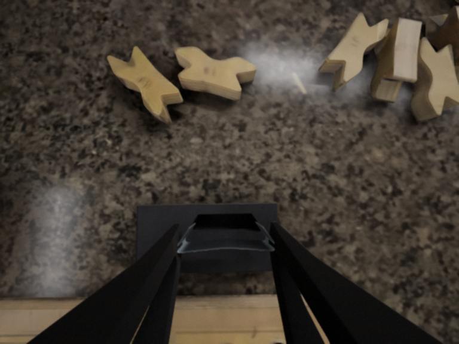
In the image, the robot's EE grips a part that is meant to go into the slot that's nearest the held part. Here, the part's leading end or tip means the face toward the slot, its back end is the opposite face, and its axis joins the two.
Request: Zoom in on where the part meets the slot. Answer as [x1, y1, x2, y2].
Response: [170, 140, 310, 280]
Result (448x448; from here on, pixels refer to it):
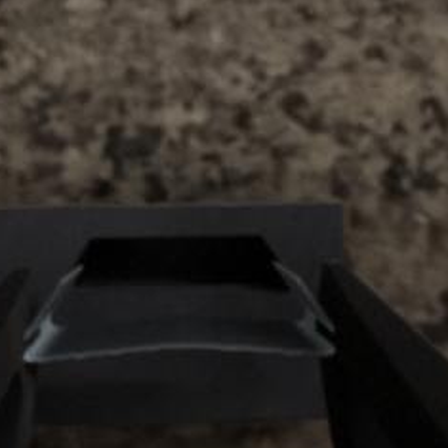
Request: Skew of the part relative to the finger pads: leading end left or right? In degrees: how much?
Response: 0 degrees
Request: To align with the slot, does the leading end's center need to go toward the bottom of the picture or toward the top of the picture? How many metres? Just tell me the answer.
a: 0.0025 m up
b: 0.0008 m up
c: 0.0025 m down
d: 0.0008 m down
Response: a
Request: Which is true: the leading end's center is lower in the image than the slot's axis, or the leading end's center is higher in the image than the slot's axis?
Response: lower
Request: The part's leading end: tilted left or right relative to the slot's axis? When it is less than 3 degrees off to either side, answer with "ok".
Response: ok
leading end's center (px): (178, 295)
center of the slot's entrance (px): (176, 266)
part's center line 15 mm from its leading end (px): (179, 309)
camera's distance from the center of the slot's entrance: 14.8 cm
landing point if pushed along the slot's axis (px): (177, 278)
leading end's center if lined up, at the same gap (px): (177, 281)
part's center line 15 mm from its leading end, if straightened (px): (179, 312)
